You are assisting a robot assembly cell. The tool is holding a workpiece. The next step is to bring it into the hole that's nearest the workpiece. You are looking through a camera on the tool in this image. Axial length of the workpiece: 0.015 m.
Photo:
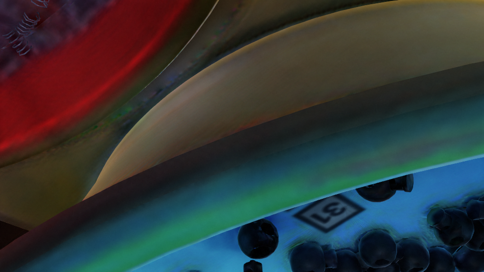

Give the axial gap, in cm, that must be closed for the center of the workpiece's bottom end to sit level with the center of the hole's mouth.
0.1 cm

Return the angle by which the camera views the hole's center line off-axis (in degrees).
60 degrees

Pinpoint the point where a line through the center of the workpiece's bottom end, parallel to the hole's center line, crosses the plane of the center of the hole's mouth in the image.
(252, 259)

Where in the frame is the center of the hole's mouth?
(260, 252)

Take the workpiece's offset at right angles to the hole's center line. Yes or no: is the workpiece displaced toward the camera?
No

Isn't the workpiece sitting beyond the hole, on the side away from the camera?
Yes

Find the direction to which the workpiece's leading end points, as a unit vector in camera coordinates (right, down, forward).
[-0.04, -0.76, 0.64]

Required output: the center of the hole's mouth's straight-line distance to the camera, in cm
23.3 cm

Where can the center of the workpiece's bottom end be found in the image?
(252, 261)
